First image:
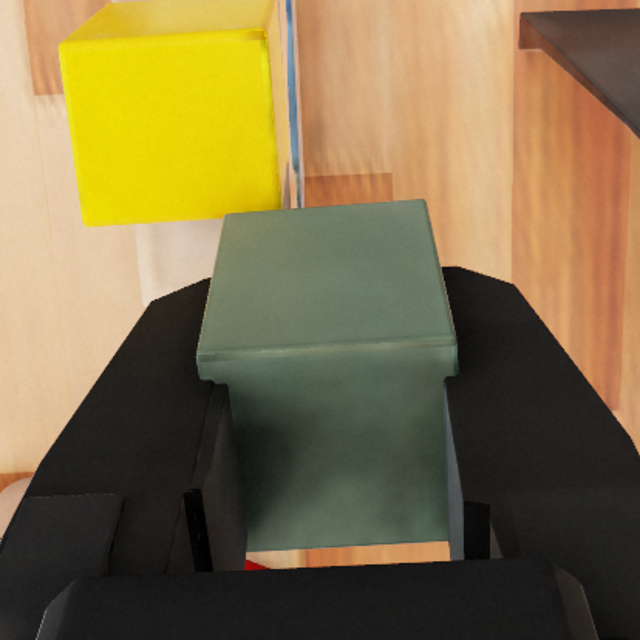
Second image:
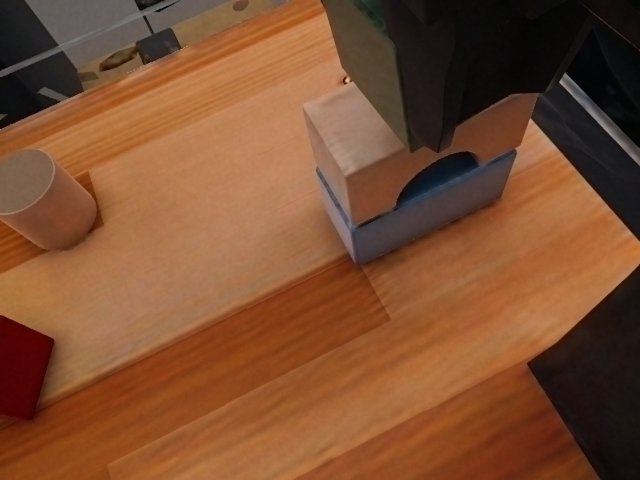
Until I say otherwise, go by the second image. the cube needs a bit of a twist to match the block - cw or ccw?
cw
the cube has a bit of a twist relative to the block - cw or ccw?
ccw
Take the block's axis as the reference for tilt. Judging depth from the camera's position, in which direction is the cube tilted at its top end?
Toward the camera's position
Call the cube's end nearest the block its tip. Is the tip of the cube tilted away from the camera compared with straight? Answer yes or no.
yes
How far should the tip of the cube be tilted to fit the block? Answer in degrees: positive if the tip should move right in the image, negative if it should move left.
-6°
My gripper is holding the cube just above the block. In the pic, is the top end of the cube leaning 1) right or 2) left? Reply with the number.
2
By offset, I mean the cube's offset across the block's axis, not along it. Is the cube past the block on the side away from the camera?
No
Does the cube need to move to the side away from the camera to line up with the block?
Yes
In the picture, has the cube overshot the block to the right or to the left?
It has overshot to the right.
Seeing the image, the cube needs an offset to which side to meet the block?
The left
